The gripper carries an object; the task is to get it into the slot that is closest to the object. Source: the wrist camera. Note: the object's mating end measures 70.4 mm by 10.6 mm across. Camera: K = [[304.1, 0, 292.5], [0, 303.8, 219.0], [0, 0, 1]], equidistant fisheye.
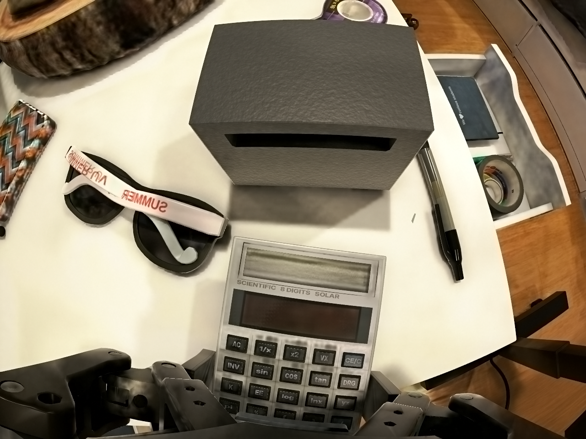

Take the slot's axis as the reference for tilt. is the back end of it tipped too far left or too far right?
left
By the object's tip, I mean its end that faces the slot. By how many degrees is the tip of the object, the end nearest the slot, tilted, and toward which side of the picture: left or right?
5.2° to the right
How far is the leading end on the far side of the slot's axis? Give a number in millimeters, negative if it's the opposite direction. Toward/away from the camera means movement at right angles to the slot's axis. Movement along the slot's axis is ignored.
22
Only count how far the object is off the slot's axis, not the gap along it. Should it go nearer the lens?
Yes
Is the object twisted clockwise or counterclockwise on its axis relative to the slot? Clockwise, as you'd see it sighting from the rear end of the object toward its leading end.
Clockwise
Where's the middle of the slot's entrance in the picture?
(310, 141)
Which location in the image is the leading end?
(310, 247)
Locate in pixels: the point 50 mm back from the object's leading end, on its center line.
(294, 354)
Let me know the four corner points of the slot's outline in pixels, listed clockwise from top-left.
(224, 134), (397, 138), (390, 151), (231, 147)
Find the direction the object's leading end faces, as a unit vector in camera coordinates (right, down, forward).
[0.14, -0.97, 0.22]
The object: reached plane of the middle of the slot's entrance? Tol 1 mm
No
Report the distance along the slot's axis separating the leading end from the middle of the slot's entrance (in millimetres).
43 mm
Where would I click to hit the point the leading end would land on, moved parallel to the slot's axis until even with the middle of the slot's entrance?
(313, 161)
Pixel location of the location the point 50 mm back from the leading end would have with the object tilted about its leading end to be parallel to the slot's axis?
(304, 355)
